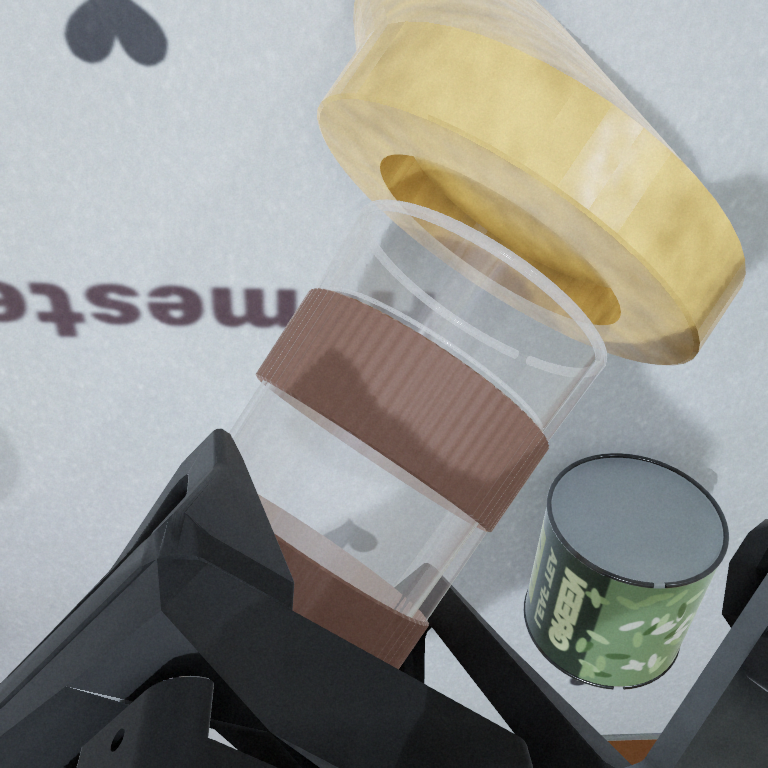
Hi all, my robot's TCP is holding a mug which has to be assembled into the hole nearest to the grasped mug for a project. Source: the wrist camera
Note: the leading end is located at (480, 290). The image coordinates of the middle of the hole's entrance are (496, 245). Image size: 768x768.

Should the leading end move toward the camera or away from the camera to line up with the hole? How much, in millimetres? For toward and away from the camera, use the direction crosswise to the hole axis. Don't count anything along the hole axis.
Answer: 4.5 mm away

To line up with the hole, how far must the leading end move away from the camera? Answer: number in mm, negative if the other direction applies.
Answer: 4.5

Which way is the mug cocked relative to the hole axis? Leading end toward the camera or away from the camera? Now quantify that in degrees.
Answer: 5° away

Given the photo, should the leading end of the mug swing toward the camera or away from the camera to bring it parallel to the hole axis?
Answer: Toward

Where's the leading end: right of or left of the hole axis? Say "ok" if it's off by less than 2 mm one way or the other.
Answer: Right
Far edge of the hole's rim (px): (479, 271)
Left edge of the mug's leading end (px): (362, 212)
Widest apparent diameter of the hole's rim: 284 px
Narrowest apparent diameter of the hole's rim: 76 px
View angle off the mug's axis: 73°
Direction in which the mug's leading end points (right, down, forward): [0.55, -0.82, 0.13]
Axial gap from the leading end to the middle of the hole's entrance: 13.0 mm
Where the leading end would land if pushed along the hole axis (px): (508, 248)
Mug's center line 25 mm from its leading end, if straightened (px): (425, 372)
